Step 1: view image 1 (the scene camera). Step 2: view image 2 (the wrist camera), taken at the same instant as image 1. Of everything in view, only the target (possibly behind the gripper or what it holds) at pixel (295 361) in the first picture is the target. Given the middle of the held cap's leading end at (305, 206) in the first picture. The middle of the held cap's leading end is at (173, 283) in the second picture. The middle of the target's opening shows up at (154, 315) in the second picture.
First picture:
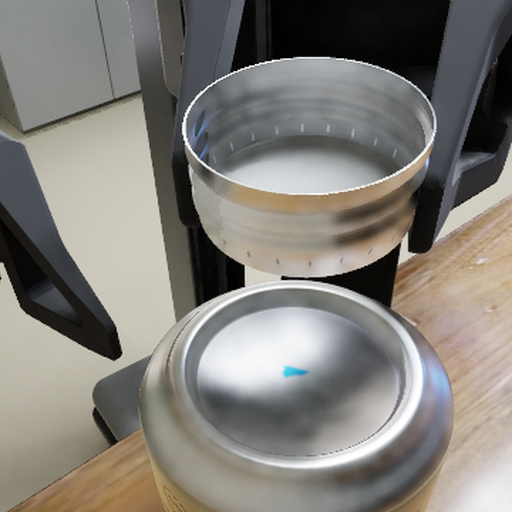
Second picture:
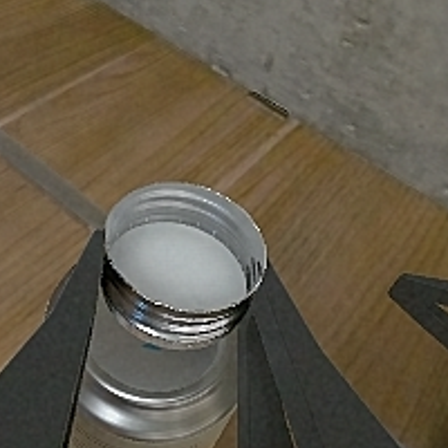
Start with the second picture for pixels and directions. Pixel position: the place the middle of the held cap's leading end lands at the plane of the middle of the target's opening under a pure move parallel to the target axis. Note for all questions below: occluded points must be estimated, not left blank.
(156, 342)
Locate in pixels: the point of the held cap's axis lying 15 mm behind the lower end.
(184, 245)
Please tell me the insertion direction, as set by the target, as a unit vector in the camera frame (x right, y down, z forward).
[-0.14, 0.72, 0.68]
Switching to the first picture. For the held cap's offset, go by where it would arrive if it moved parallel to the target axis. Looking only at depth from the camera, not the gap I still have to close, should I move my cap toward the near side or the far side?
Toward the near side.
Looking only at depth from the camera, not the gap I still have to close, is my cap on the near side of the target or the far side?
It's on the far side.
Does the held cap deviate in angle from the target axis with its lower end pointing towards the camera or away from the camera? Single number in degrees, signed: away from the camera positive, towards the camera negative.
4
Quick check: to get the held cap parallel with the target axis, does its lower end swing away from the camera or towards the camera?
Towards
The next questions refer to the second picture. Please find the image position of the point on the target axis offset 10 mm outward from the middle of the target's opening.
(159, 298)
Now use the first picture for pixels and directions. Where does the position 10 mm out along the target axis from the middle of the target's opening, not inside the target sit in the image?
(297, 326)
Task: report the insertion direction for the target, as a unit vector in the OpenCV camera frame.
[0.03, 0.69, 0.72]
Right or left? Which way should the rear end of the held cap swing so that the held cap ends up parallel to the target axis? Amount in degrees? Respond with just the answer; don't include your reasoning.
Right, 1°
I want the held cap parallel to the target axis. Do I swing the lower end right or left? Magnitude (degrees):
Left, 1°
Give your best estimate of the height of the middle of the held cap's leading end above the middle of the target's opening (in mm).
31.4 mm
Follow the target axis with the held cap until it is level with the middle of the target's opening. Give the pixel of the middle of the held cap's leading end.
(298, 331)
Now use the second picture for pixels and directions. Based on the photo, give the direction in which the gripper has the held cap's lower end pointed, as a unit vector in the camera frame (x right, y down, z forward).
[-0.16, 0.77, 0.62]
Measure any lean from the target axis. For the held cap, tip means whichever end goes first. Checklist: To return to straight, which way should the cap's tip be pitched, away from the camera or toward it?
The tip should be pitched 5° away from the camera.
